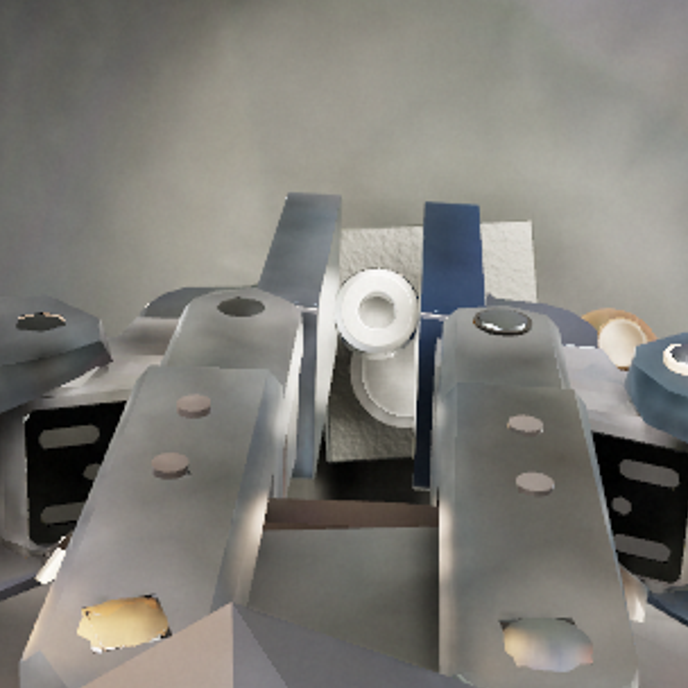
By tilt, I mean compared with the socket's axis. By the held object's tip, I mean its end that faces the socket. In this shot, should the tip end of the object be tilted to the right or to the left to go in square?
It should be tilted to the left.

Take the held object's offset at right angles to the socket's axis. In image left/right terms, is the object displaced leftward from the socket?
Yes

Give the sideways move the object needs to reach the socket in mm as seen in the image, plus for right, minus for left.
+4.8 mm

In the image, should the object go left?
No

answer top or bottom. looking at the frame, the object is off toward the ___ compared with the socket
top

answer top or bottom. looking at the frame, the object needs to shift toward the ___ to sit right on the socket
bottom
